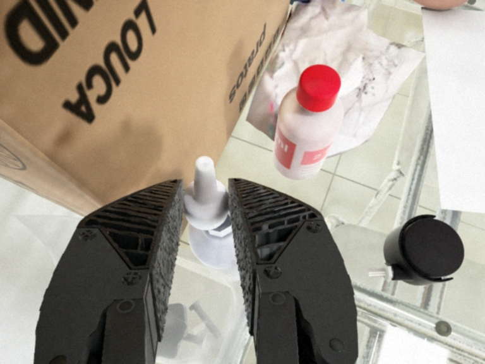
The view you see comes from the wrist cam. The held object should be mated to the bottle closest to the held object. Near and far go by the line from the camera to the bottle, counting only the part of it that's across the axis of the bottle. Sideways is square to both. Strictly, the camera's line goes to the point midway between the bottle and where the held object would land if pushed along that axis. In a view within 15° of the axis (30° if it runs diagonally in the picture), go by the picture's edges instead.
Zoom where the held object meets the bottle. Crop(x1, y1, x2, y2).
crop(140, 160, 250, 270)
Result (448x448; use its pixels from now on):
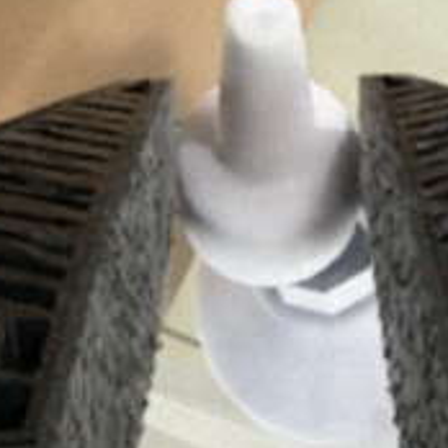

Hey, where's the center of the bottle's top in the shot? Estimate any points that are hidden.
(317, 228)

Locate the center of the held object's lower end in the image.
(270, 204)

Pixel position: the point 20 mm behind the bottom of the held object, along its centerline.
(266, 125)

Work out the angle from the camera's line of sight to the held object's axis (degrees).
22°

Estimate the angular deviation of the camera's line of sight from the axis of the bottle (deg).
16°

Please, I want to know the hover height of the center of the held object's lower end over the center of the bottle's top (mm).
4.8 mm

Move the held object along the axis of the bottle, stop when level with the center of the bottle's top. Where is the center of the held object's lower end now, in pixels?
(275, 216)

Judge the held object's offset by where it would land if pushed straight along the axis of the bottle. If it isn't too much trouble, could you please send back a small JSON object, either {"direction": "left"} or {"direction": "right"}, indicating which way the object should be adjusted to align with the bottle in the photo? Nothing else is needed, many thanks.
{"direction": "right"}

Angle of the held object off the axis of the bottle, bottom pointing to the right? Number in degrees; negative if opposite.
-7

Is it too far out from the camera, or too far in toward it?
Too far out from the camera, 3.0 mm.

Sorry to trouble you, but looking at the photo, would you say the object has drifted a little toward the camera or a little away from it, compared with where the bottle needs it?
away

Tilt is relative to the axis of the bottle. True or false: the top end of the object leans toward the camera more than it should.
False

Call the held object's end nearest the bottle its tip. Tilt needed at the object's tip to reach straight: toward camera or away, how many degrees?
Away, 4°
